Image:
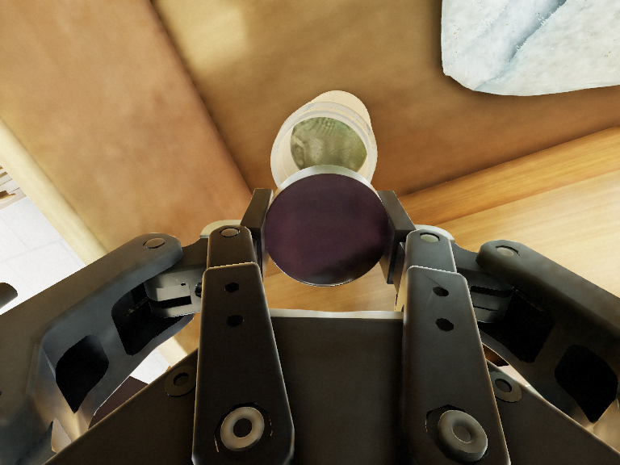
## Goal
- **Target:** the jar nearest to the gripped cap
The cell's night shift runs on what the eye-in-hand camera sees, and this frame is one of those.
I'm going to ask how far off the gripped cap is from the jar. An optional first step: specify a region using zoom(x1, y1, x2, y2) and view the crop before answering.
zoom(170, 90, 480, 400)
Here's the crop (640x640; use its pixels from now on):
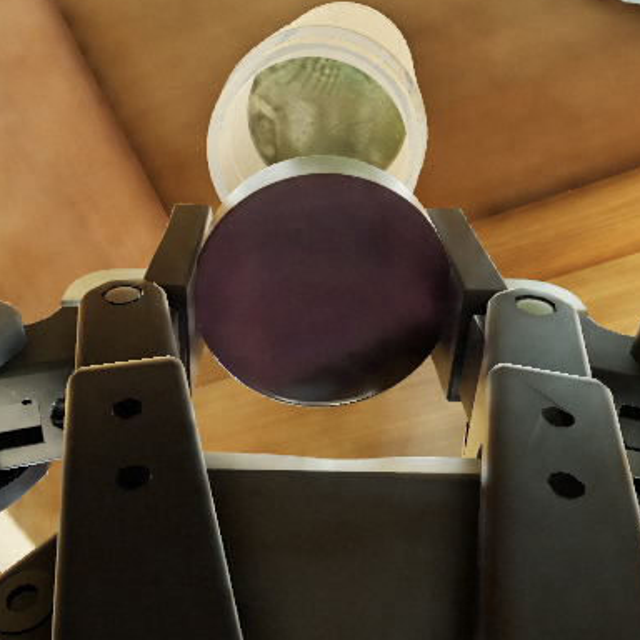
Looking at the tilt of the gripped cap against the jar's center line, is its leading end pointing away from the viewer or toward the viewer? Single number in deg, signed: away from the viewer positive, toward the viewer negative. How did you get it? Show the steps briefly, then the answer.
Leading end at (319, 273)
10 mm back along its center line: (321, 297)
If it were straight, that would be at (314, 298)
The difference has a component of 3.1 px toward the viewer
At about 5.13 px/mm, that's 3.1 / 5.13 = 0.6 mm
Its back end leans asin(0.6 / 10) = 3° that way, so its leading end points away from the viewer
Final answer: 3
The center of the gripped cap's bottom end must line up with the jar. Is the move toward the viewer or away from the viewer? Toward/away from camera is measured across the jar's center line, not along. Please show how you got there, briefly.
Leading end at (319, 273), jar at (311, 158)
Gap along the axis ≈ 5.8 mm
Pushed straight on, it lands at (322, 260)
Its miss has a component of 96.8 px away from the viewer
Scale that way ≈ 5.07 px/mm
Offset = 96.8 / 5.07 = 19.1 mm
Final answer: toward
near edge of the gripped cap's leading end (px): (348, 157)
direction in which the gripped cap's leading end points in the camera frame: [0.01, -0.44, 0.90]
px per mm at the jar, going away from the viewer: 5.5
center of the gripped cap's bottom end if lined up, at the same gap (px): (308, 167)
